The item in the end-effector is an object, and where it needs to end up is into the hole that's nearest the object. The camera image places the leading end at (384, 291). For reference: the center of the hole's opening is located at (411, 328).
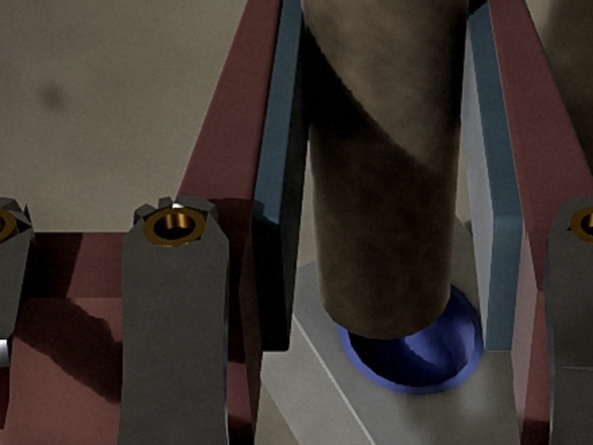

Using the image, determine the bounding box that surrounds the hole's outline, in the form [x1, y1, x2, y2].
[347, 275, 474, 386]
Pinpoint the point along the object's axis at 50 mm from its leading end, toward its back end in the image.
(384, 88)
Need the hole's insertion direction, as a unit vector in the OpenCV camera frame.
[-0.15, 0.62, 0.77]
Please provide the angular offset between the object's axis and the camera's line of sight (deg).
37.2°
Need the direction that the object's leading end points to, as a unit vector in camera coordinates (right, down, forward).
[0.02, 0.67, 0.74]
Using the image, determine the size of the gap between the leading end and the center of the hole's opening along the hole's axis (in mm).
17.9 mm
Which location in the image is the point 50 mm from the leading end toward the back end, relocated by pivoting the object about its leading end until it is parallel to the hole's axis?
(443, 106)
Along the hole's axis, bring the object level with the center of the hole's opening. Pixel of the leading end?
(368, 342)
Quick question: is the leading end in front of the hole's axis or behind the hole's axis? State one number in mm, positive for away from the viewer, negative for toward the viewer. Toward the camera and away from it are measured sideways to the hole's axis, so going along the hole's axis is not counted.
-6.2
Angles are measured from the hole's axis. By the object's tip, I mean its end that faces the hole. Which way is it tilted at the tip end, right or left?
right
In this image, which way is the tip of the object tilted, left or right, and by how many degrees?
Right, 10.5 degrees
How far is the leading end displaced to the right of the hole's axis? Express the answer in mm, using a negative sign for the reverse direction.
-7.1
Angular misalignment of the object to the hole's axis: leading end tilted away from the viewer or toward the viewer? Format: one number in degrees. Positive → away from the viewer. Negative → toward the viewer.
-0.6
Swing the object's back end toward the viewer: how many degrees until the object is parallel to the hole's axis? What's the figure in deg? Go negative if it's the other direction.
0.6
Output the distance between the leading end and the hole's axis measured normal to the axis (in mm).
9.4 mm
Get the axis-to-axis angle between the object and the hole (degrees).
10.5°
